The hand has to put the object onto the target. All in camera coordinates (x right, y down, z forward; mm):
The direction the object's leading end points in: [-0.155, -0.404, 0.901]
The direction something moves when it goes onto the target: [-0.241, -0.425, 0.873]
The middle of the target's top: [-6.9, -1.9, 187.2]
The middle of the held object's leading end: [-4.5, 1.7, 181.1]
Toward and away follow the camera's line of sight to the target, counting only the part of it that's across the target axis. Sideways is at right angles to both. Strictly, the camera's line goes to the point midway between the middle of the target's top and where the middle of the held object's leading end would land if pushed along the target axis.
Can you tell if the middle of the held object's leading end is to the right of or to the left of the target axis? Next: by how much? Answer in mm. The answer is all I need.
right, 0.4 mm

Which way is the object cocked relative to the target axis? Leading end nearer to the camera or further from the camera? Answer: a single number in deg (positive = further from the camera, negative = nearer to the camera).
4

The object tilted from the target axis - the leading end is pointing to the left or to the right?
right

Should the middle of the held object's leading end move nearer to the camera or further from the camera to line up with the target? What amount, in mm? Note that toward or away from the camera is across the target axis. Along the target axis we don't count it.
nearer, 0.8 mm
